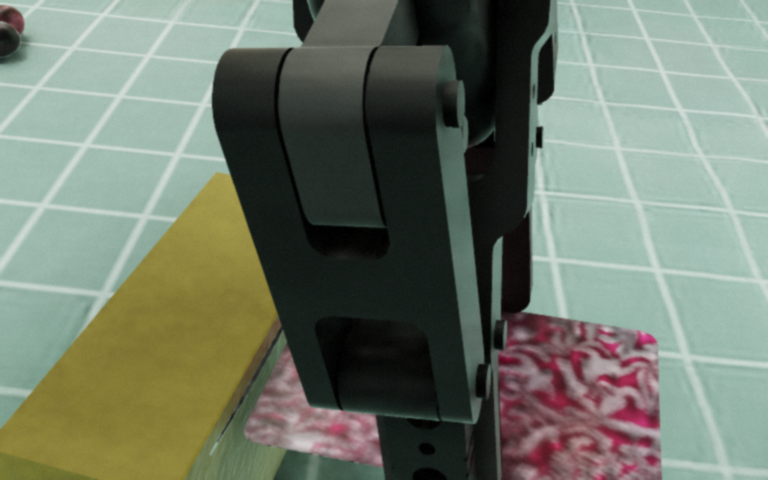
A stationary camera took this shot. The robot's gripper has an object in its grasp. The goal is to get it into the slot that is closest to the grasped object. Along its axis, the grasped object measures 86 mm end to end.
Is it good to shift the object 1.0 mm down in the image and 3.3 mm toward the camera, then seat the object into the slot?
Not yet. Swing the object's back end 4 degrees down in the image, pivoting on its leading end. Then make that move, and slide it straight in.
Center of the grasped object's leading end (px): (281, 352)
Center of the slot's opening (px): (268, 353)
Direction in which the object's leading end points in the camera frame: [-0.97, -0.14, 0.18]
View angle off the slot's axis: 75 degrees
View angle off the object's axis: 74 degrees
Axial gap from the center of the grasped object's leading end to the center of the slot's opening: 2.2 mm
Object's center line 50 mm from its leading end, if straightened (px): (490, 403)
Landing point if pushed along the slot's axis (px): (272, 350)
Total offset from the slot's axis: 3.4 mm
